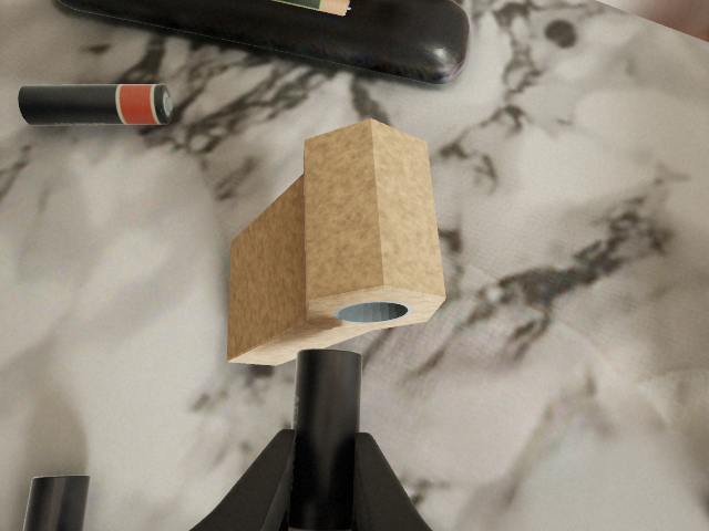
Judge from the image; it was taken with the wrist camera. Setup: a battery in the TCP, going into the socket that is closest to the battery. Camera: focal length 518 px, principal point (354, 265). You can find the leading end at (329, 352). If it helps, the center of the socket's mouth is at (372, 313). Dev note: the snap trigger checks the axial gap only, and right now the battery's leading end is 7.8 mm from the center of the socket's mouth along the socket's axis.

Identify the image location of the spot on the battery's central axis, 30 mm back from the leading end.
(321, 505)
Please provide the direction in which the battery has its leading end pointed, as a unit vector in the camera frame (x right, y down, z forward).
[0.04, -0.96, 0.28]
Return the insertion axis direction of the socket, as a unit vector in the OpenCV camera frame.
[-0.05, -0.93, 0.37]
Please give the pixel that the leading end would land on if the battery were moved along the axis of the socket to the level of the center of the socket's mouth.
(328, 317)
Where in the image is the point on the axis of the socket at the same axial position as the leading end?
(375, 348)
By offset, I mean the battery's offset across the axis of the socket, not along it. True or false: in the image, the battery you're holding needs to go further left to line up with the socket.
False
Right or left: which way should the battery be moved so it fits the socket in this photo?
right
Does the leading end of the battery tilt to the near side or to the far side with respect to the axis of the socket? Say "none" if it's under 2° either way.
Near side
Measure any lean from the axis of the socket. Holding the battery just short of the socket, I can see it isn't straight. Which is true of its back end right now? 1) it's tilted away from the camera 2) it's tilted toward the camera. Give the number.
1
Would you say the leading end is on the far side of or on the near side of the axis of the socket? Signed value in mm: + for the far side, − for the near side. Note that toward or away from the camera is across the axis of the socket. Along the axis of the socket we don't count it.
2
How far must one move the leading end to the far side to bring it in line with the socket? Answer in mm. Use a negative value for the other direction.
-2
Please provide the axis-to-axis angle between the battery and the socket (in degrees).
7°
